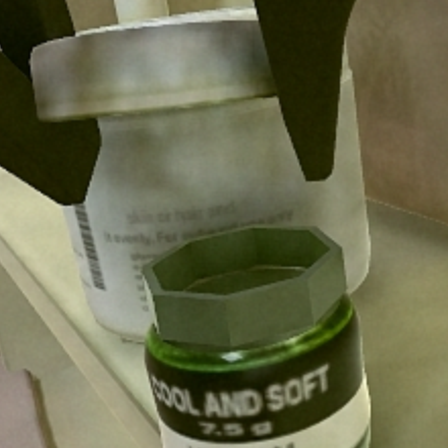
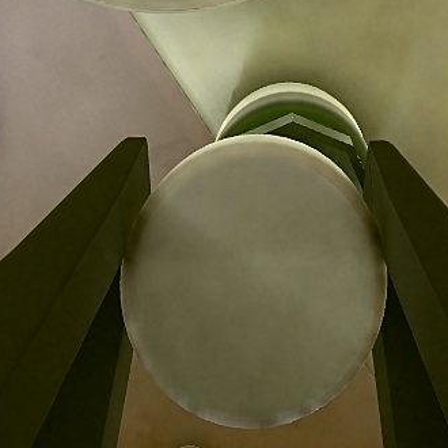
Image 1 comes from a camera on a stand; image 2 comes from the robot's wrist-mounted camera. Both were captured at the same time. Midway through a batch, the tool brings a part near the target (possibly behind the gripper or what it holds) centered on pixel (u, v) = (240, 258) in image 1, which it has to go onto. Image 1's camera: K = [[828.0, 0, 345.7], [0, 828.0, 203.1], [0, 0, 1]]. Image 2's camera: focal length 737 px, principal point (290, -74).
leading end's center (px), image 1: (173, 108)
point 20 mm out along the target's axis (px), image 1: (216, 112)
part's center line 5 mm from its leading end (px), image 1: (167, 68)
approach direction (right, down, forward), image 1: [0.11, 0.95, 0.30]
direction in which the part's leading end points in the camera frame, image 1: [0.11, 0.98, 0.14]
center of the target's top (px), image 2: (293, 208)
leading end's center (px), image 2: (255, 263)
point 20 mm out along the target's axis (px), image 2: (297, 262)
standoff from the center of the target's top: 21.1 mm
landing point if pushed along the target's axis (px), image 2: (258, 206)
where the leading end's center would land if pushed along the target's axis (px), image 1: (200, 260)
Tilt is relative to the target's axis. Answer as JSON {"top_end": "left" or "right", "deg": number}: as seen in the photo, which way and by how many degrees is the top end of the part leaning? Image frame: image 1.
{"top_end": "right", "deg": 2}
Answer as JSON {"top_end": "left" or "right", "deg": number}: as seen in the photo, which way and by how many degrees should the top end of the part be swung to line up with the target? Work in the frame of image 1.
{"top_end": "left", "deg": 2}
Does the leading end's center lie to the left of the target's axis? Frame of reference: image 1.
yes
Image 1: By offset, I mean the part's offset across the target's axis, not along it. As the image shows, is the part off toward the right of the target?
No
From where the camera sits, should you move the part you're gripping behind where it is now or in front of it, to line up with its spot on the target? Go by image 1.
In front
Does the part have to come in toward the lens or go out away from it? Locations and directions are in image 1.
in
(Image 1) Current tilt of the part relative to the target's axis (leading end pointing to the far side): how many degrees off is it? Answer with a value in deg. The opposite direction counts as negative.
-9
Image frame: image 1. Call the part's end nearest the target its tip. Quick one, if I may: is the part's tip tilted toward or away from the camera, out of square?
Toward
